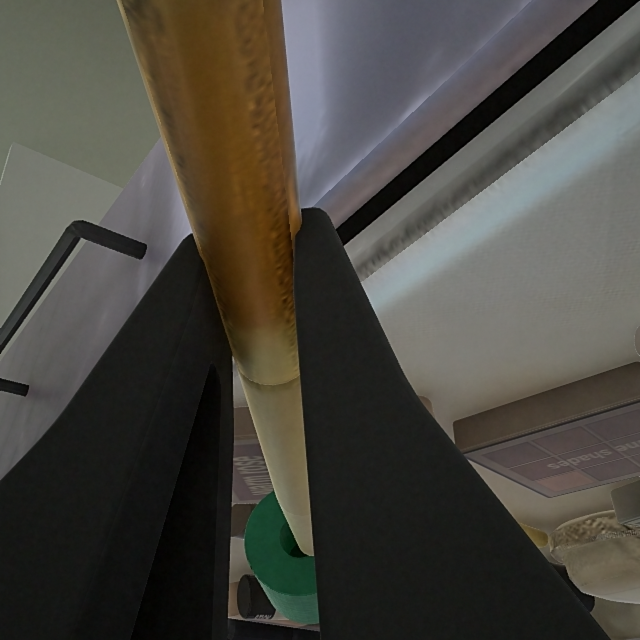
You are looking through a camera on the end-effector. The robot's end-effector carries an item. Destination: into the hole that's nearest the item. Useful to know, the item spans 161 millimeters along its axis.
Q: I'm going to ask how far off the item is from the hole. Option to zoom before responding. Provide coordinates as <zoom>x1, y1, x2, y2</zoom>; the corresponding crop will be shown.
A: <zoom>220, 440, 390, 610</zoom>
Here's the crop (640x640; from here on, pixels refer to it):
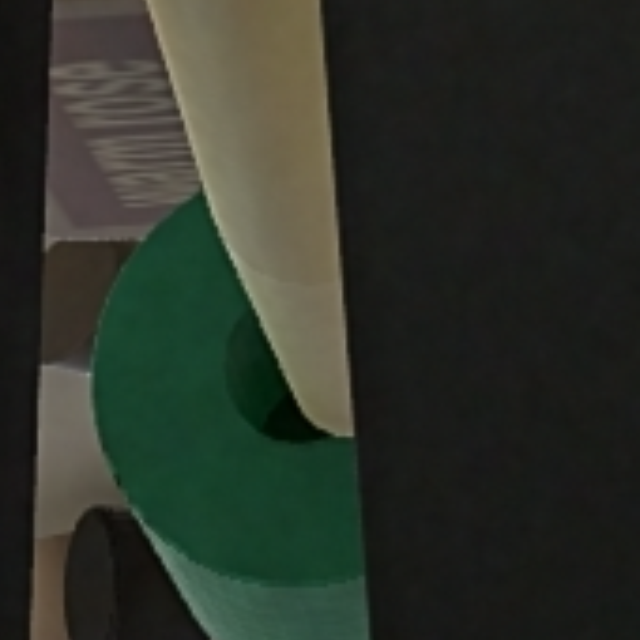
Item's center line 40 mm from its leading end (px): [284, 120]
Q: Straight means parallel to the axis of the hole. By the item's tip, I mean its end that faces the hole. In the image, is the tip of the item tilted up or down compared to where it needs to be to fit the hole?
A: down
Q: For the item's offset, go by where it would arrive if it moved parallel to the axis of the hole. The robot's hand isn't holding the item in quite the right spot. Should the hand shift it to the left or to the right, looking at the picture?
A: It should shift it to the left.
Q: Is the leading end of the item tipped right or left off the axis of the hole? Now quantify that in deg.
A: Right, 1°
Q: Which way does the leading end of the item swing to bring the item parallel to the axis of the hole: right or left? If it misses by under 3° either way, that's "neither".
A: neither
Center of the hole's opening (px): [298, 363]
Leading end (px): [351, 383]
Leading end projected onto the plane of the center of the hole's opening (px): [367, 453]
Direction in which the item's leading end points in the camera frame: [0.07, 0.59, 0.81]
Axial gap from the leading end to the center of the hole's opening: 18.2 mm
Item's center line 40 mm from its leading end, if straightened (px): [304, 165]
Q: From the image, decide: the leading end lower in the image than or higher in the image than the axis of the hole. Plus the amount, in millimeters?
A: Lower, 6.1 mm
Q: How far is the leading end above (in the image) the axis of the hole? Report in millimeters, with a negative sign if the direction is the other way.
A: -6.1
